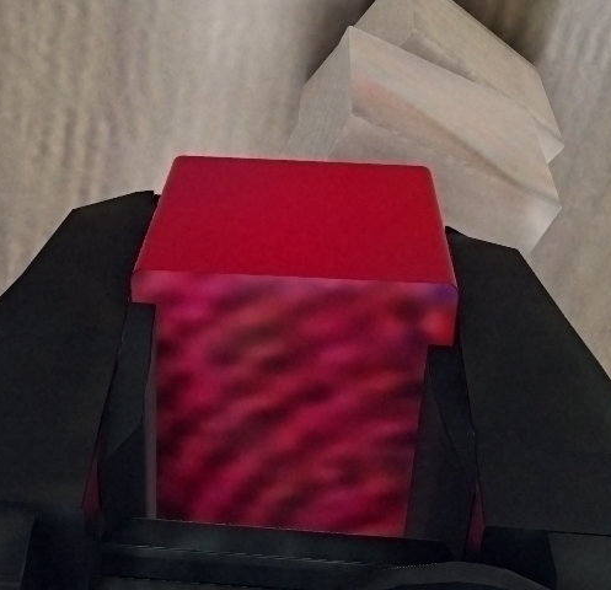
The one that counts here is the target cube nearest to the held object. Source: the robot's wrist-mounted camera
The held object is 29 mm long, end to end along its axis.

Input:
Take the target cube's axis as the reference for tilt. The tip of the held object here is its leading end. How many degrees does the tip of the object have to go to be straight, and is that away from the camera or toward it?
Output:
6°, toward the camera
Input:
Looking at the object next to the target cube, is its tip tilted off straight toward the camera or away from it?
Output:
Its tip is tilted off away from the camera.
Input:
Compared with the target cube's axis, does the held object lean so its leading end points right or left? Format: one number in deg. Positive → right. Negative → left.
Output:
0
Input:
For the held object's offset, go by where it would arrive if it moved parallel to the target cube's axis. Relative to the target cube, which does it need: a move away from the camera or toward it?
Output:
away
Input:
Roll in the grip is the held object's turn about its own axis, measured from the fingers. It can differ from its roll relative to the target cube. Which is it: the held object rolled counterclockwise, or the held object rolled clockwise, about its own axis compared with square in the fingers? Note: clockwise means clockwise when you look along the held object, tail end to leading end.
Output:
counterclockwise
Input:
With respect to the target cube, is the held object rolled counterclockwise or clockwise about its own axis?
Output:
counterclockwise
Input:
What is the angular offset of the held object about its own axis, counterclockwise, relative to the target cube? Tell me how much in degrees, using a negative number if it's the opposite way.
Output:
23
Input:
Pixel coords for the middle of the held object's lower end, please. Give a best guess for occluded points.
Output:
(297, 277)
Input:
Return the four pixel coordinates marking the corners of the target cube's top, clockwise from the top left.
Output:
(351, 111), (566, 207), (448, 374), (251, 294)
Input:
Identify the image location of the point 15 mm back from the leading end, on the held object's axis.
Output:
(293, 342)
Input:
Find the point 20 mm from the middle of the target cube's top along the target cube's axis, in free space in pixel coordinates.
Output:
(412, 344)
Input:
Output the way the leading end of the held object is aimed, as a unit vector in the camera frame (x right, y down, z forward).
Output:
[0.05, -0.46, 0.89]
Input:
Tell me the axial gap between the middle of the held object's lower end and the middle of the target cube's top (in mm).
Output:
16
